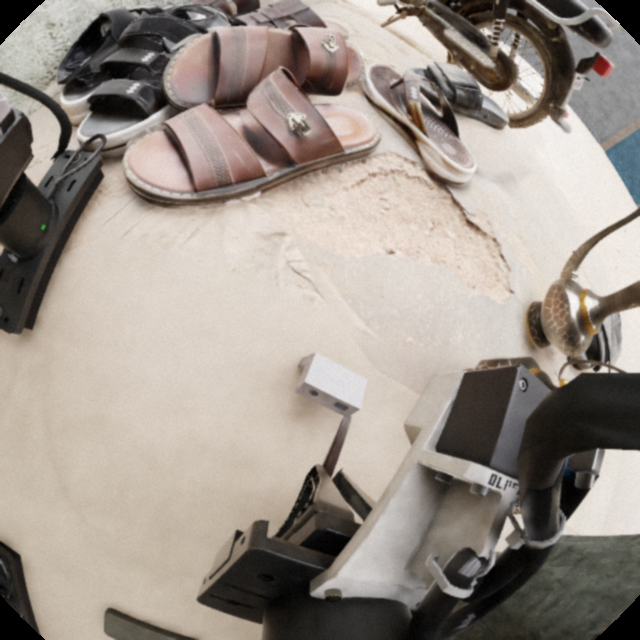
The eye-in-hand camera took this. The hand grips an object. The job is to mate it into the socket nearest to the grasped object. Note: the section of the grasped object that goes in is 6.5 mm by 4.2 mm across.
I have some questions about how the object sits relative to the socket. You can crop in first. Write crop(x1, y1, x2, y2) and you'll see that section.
crop(300, 380, 400, 480)
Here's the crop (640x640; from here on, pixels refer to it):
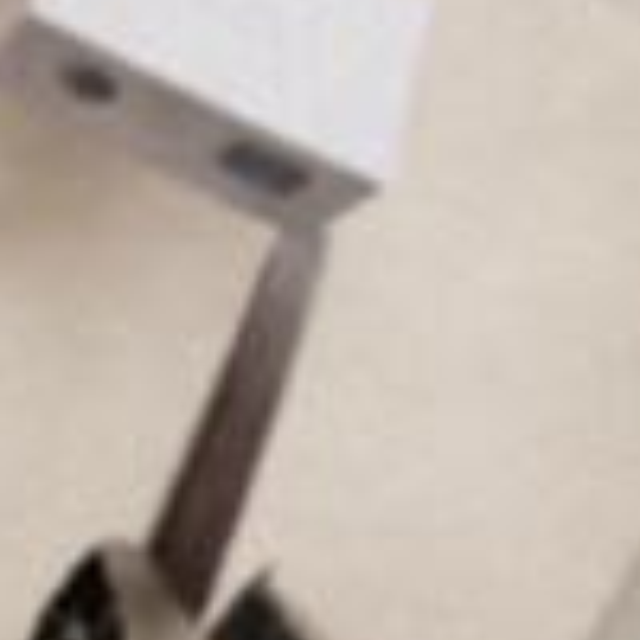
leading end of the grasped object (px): [309, 225]
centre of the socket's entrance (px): [261, 169]
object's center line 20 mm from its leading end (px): [246, 393]
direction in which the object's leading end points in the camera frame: [0.37, -0.78, 0.51]
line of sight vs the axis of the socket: 61°
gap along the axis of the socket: 4.3 mm
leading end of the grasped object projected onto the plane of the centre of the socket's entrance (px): [318, 192]
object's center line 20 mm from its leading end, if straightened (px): [266, 387]
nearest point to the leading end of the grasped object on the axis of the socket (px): [251, 201]
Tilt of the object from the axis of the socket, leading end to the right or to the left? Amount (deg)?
5° right
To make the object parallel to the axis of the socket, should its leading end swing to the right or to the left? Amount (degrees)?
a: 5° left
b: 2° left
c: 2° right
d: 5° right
a
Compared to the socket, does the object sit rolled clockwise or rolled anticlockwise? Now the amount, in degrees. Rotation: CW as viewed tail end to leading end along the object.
Unclear from this view: somewhere between 17° clockwise and 33° anticlockwise. A closer look or another angle would help.
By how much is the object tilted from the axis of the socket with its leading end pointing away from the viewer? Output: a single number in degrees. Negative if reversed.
-13
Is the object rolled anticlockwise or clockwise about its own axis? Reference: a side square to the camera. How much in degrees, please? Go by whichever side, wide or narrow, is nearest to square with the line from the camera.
Hard to tell from this view: probably between 54° clockwise and 4° clockwise. I'd look again from closer, or from another side.
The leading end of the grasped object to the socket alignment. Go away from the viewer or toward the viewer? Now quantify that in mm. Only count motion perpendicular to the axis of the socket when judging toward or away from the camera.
2.0 mm toward
